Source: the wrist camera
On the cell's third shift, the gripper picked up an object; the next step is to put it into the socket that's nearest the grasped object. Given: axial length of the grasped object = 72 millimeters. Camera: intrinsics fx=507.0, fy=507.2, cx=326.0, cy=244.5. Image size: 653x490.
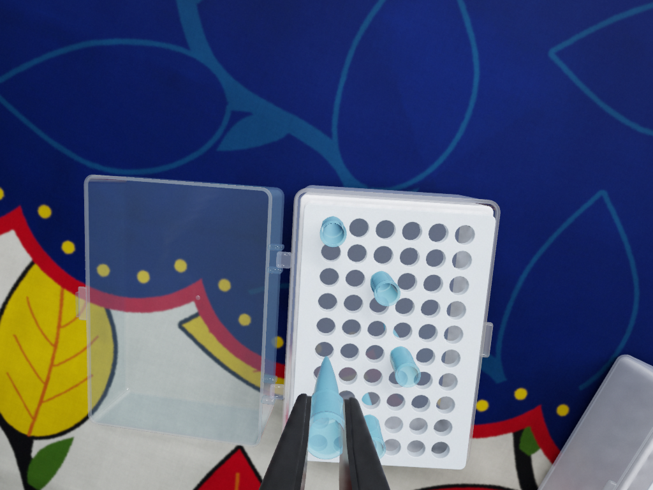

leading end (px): (326, 358)
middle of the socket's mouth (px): (325, 327)
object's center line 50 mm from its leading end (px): (326, 403)
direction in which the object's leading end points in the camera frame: [0.00, 0.00, 1.00]
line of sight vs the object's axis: 13°
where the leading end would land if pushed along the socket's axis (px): (326, 327)

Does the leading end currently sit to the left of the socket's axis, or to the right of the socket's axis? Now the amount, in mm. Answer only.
right, 0.2 mm

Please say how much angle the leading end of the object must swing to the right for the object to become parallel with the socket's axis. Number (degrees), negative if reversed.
0

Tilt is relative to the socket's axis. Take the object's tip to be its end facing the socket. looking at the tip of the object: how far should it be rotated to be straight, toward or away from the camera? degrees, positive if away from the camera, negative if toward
-10°

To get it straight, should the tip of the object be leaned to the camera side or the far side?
Lean it 10° to the camera side.
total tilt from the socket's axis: 10°
